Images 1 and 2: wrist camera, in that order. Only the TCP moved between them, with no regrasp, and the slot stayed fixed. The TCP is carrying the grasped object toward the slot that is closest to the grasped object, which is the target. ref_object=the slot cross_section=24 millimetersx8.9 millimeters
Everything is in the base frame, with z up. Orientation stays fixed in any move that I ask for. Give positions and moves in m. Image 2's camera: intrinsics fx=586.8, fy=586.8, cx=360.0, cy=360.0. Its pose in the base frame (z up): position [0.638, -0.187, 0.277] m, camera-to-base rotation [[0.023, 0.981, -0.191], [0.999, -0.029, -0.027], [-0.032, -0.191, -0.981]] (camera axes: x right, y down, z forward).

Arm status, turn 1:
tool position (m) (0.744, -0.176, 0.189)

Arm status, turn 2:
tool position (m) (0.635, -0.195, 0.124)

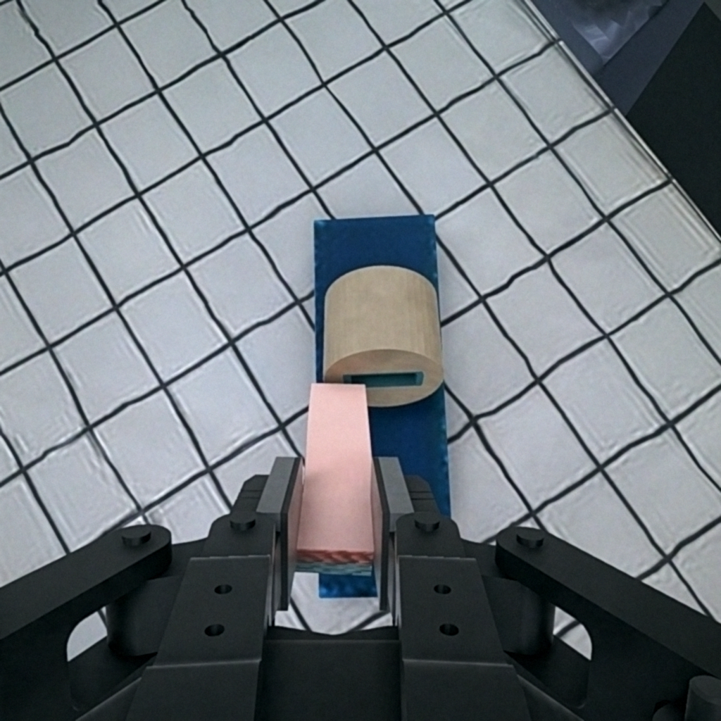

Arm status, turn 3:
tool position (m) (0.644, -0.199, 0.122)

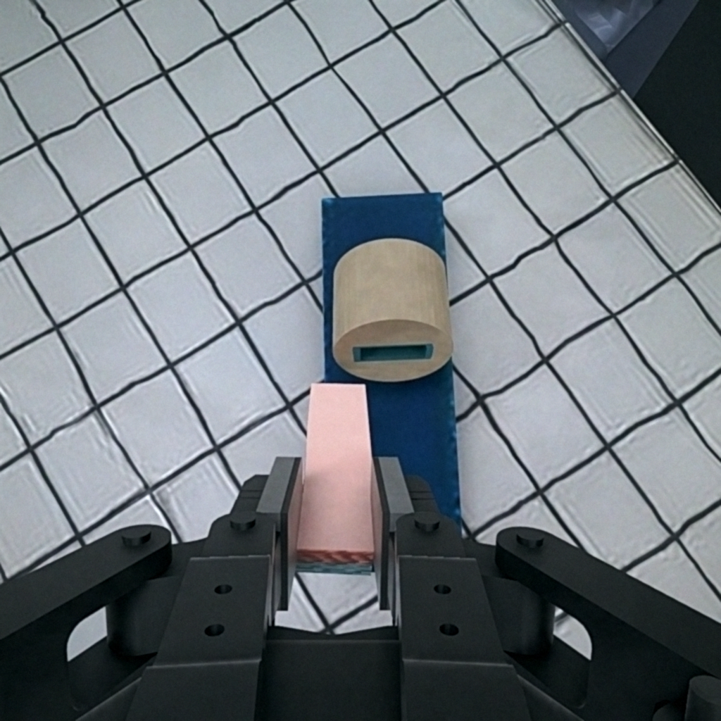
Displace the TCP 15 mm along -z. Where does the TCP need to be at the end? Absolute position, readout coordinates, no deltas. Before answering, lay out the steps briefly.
Now at (0.644, -0.199, 0.122)
Move by (0.000, 0.000, -0.015)
x: 0.644 + 0.000 = 0.644
y: -0.199 + 0.000 = -0.199
z: 0.122 - 0.015 = 0.107
Answer: (0.644, -0.199, 0.107)
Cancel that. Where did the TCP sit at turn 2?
(0.635, -0.195, 0.124)
